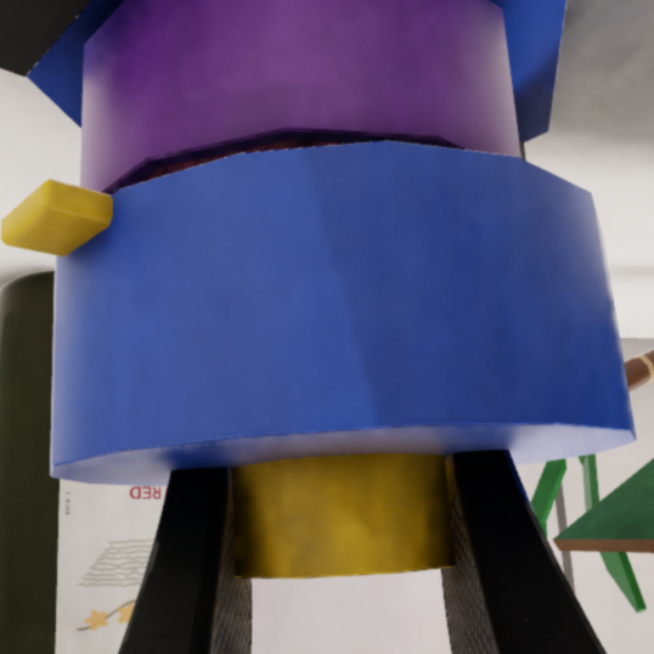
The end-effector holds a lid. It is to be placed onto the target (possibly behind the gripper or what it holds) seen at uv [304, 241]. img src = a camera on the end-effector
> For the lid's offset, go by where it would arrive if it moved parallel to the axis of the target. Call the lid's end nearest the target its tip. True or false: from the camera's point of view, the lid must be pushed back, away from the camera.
True
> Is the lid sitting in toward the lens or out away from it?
in
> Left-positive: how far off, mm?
-2.5 mm
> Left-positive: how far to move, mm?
2.5 mm
